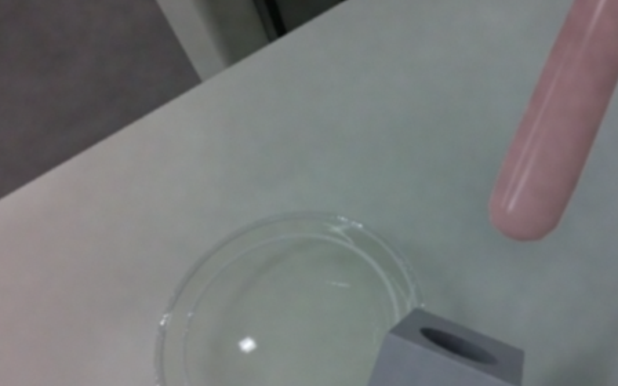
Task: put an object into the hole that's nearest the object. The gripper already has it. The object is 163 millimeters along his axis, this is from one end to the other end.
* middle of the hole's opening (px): (458, 345)
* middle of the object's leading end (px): (512, 239)
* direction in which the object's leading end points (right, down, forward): [-0.38, 0.93, 0.02]

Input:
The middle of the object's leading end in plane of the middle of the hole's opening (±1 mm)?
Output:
no
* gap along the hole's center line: 23.1 mm
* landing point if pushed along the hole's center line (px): (471, 342)
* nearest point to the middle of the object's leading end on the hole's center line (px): (500, 237)

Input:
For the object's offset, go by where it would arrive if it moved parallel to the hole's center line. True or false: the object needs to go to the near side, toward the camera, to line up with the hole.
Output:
True

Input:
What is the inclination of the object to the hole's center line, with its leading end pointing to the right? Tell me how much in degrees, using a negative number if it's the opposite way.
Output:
-1

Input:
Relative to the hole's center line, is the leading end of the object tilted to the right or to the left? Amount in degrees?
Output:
left, 1°

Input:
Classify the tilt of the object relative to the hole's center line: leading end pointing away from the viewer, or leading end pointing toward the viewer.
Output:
toward

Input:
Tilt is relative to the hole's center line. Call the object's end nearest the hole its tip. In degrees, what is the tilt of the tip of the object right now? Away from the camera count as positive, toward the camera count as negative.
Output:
-13°
